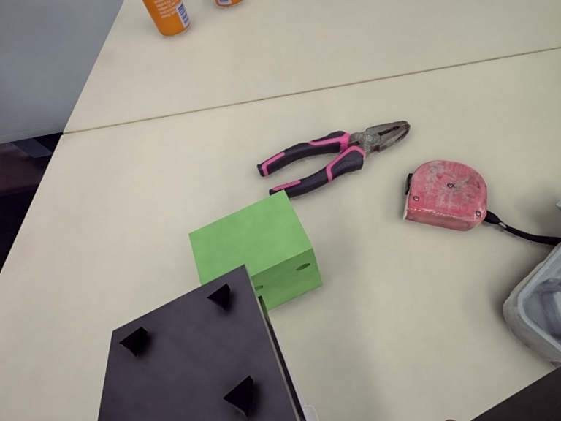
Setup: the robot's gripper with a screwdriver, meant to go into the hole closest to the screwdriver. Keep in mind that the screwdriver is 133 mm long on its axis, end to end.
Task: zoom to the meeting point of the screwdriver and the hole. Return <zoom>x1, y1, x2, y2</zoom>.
<zoom>200, 250, 300, 350</zoom>
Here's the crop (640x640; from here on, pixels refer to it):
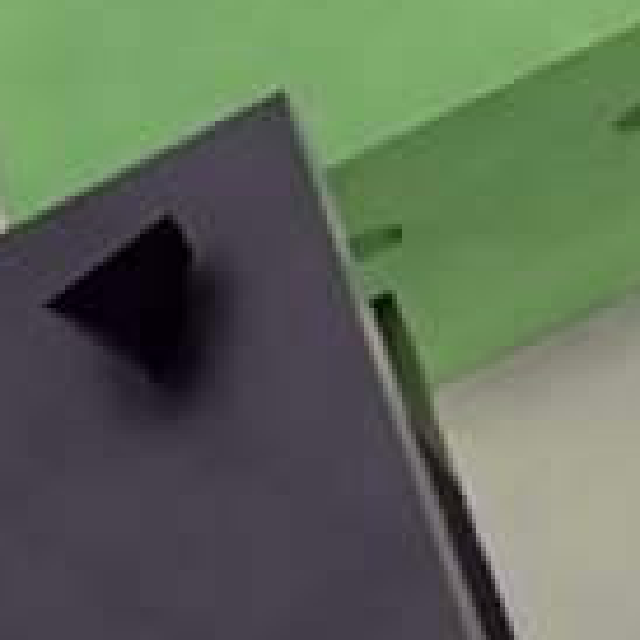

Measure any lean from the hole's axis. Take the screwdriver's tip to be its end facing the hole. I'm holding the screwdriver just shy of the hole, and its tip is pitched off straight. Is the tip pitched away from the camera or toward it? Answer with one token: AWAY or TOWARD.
AWAY
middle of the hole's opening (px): (360, 248)
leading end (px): (375, 298)
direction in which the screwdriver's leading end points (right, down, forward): [-0.34, -0.53, 0.78]
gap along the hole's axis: 4.8 mm
